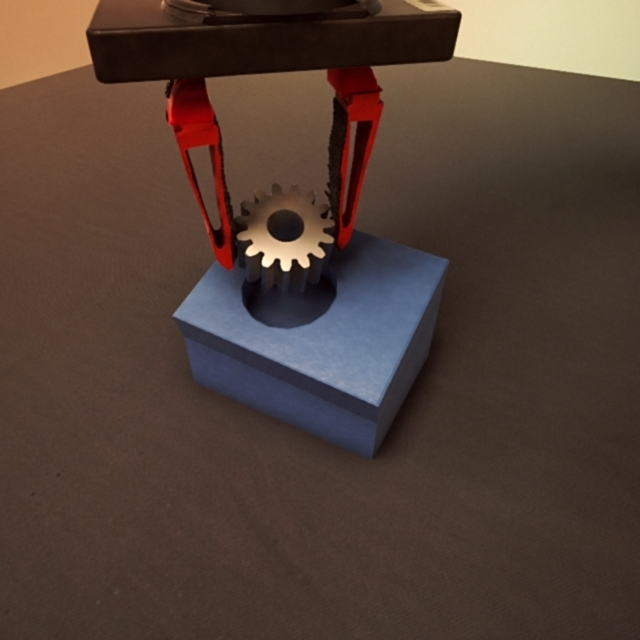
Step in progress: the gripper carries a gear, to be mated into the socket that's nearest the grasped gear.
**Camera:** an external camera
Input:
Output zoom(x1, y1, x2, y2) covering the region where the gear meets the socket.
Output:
zoom(150, 130, 380, 360)
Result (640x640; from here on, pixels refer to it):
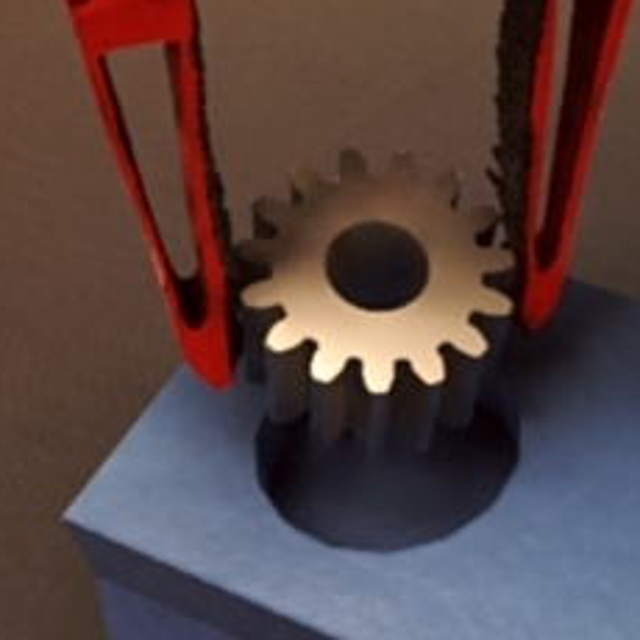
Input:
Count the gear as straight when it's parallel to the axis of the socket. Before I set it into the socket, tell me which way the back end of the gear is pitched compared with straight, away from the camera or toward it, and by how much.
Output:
Toward the camera by 14.6°
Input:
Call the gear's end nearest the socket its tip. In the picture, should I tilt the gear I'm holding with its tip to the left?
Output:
No
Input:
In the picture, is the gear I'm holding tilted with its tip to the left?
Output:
Yes
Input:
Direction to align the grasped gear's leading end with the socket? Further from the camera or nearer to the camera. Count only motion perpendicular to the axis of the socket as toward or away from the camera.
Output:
nearer
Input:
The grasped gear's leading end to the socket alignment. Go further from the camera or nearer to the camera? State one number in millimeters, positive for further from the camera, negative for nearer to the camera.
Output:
-14
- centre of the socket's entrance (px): (387, 438)
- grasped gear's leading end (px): (369, 345)
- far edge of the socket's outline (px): (366, 339)
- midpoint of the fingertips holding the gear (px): (380, 330)
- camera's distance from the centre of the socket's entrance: 22.8 cm
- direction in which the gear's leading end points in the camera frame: [-0.12, 0.35, 0.93]
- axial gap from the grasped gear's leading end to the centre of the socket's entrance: 7 mm
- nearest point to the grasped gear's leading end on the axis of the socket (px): (381, 412)
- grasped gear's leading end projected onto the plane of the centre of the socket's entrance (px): (374, 373)
